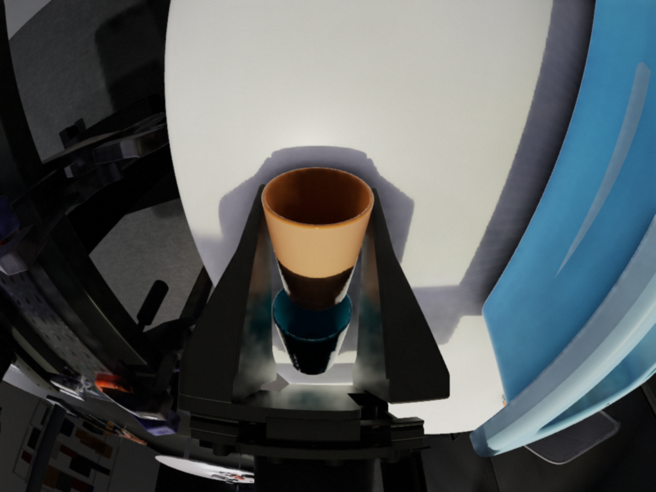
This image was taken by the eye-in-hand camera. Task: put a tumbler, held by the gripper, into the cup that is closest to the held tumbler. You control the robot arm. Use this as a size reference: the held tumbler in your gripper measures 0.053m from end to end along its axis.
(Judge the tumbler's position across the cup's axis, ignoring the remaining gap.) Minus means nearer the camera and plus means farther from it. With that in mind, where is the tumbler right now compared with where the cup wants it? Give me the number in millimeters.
+3.8 mm

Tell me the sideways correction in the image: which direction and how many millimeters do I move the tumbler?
Left, 1.9 mm

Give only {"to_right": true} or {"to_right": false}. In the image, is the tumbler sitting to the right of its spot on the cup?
{"to_right": true}

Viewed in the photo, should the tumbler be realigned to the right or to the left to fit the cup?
Left
